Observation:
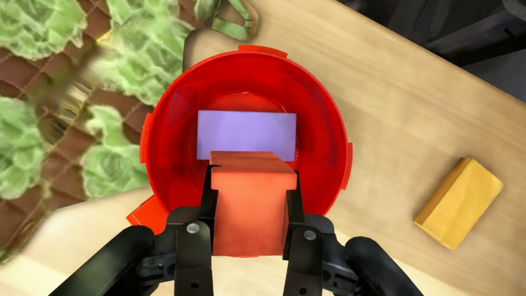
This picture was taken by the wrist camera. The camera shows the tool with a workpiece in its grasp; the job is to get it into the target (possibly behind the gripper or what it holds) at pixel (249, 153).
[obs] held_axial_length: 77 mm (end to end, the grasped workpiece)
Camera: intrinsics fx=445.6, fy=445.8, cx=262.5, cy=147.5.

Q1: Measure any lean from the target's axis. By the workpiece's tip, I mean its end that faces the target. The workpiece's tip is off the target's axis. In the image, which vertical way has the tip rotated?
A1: Up

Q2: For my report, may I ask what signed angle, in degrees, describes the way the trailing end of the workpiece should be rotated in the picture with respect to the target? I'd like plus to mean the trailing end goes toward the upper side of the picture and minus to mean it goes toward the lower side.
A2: +4°

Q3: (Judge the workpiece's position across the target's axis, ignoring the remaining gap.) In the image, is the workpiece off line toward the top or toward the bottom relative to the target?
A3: Toward the bottom

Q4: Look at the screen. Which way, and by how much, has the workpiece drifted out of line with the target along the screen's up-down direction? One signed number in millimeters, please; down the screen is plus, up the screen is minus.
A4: +14.8 mm

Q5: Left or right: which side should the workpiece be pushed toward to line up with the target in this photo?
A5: right

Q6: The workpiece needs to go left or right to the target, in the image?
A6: Right

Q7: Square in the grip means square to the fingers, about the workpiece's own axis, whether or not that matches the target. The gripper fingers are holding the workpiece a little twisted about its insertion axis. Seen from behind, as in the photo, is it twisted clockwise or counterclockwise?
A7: Counterclockwise

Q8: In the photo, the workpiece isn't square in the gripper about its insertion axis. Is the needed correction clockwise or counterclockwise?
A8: Clockwise
